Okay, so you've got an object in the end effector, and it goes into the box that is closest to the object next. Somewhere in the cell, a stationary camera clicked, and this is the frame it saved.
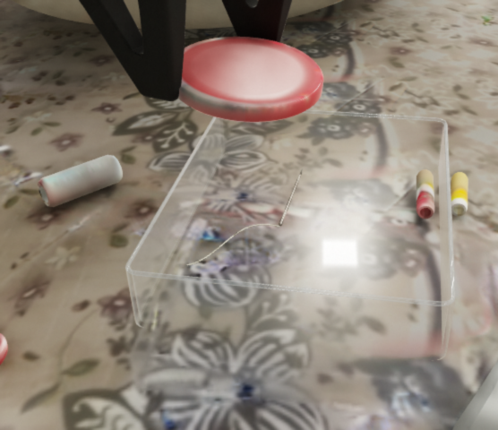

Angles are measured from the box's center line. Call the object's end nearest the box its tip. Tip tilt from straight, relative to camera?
5° away from the camera.
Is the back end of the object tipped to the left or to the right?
right
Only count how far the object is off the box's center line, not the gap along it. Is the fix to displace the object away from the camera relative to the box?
No
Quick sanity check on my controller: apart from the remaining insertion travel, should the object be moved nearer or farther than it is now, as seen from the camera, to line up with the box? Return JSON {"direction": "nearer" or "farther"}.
{"direction": "nearer"}
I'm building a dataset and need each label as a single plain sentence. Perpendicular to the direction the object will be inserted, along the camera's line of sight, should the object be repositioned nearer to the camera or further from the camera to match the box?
It should be repositioned nearer to the camera.
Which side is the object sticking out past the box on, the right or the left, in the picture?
left
